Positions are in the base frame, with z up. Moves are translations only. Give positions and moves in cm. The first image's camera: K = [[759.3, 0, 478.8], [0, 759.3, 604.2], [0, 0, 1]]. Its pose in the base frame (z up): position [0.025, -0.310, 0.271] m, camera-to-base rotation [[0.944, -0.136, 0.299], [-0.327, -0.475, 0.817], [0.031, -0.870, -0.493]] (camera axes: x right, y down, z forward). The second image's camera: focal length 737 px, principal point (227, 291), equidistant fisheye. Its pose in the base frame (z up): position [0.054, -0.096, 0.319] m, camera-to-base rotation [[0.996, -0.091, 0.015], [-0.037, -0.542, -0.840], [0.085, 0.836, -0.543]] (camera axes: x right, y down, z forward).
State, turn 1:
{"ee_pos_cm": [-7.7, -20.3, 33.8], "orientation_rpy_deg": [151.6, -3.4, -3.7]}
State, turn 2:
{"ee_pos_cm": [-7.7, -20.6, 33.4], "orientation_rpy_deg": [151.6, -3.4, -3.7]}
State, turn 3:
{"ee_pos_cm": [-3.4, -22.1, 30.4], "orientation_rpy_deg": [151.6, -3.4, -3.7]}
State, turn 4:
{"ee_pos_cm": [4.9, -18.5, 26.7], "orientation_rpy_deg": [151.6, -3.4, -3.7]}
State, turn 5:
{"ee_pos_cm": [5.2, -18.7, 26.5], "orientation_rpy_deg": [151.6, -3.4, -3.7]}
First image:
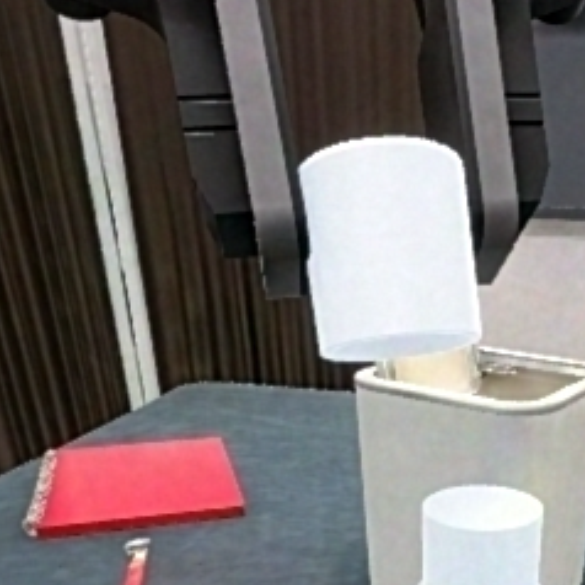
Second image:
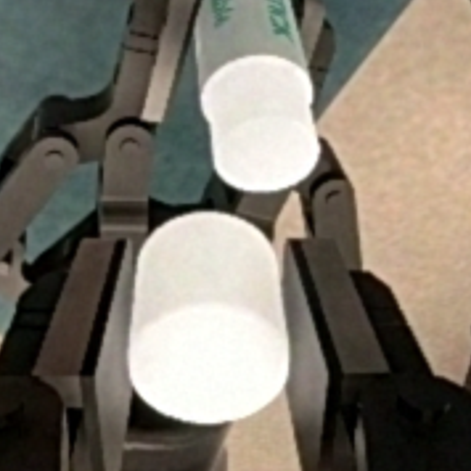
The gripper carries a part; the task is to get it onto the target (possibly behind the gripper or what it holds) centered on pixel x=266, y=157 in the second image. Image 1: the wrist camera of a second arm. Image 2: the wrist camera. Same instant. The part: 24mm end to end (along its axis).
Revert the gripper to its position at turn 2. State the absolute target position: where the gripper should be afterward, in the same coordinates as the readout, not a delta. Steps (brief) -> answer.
Now at [5.2, -18.7, 26.5]
Move by [-12.9, -1.9, 6.9]
x: 5.2 - 12.9 = -7.7
y: -18.7 - 1.9 = -20.6
z: 26.5 + 6.9 = 33.4
Answer: [-7.7, -20.6, 33.4]
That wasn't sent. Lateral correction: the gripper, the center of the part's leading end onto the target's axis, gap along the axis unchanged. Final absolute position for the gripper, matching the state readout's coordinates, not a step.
[6.5, -18.8, 26.5]
